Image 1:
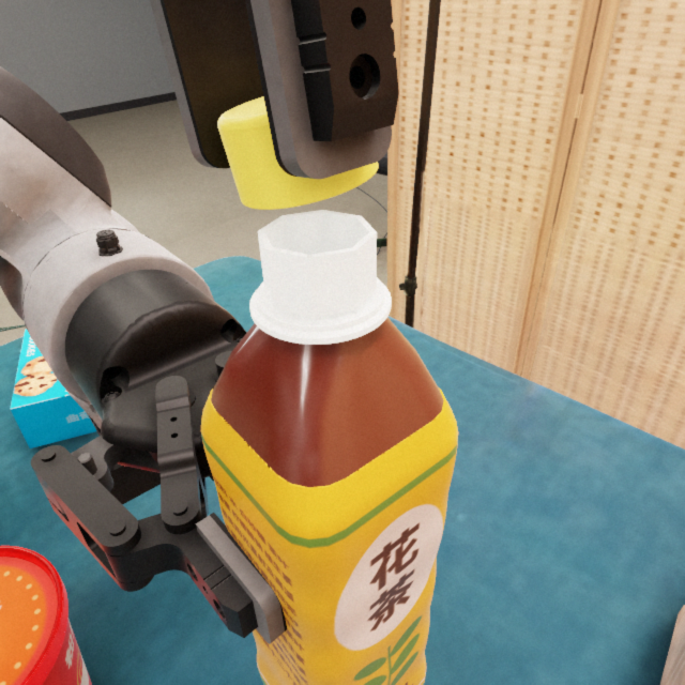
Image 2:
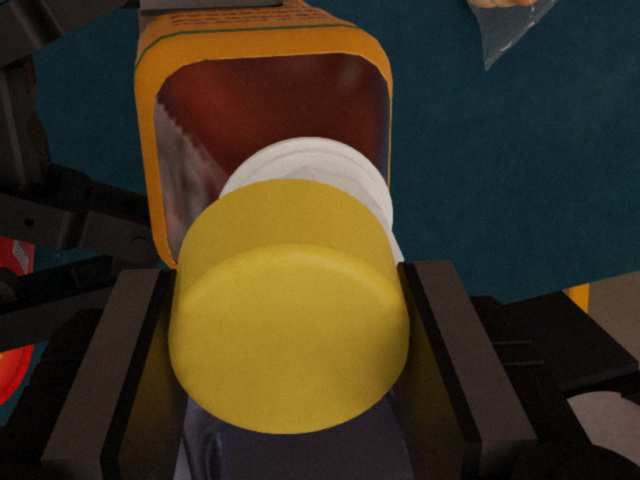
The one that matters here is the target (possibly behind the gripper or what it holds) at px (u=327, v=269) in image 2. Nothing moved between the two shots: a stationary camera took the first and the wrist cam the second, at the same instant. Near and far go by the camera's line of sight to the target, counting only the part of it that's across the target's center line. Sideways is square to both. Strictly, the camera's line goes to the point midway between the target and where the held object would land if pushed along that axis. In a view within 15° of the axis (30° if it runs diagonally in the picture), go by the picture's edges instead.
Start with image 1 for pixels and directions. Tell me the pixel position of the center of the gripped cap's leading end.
(309, 182)
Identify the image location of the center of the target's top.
(316, 231)
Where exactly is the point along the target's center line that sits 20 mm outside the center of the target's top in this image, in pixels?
(311, 134)
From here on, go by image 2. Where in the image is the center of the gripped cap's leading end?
(286, 272)
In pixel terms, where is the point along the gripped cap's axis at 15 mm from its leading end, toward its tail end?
(290, 341)
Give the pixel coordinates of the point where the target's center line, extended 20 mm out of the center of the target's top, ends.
(360, 336)
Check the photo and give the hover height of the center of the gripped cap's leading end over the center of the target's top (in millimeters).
7.9 mm
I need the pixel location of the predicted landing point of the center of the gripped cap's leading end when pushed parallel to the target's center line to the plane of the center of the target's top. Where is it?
(277, 249)
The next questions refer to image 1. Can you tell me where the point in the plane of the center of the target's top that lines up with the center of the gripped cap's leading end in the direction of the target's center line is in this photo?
(311, 216)
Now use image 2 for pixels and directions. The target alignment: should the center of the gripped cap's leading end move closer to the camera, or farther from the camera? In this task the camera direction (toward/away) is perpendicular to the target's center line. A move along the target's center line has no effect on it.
farther
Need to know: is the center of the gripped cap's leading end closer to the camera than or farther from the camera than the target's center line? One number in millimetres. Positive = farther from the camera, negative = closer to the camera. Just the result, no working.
-6.7
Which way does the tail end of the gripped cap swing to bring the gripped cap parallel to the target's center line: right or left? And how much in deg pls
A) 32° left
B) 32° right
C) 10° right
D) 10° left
C
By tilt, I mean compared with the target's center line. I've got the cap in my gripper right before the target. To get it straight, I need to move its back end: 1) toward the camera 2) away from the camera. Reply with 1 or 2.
1
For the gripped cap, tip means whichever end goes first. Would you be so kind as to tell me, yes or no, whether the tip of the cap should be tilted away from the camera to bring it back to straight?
Yes
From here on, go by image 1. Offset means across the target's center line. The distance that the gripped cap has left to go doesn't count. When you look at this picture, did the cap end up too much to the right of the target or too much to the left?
left
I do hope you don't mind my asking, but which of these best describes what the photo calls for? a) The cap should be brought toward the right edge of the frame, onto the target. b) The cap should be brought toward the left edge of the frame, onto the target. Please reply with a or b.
a
